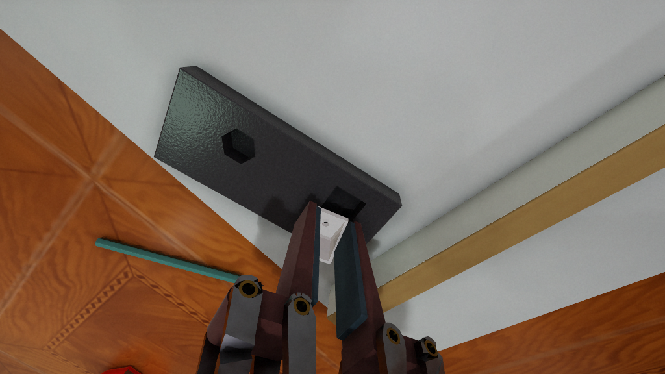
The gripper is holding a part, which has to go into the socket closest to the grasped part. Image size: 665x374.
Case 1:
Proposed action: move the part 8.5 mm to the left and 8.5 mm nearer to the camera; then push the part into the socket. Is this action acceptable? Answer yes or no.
No. That move goes the wrong way. Tilt the part's tail end 4 deg to the left and 13 deg nearer to the camera, pivoting on its leading end. Roll it 4 deg clockwise, as seen from its tail end. Move the part 8.5 mm to the right and 8.5 mm nearer to the camera. Then guide it straight in.
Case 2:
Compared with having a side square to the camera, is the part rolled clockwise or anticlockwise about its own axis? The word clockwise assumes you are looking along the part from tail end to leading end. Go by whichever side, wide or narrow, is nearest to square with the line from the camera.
Clockwise
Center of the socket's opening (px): [341, 207]
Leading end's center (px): [324, 222]
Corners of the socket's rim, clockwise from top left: [336, 185], [366, 203], [346, 228], [317, 211]
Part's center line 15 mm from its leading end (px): [322, 242]
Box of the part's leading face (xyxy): [302, 205, 348, 237]
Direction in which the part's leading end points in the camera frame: [0.07, -0.66, 0.75]
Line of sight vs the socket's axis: 32 deg
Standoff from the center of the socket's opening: 7.1 mm
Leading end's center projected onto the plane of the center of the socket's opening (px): [326, 216]
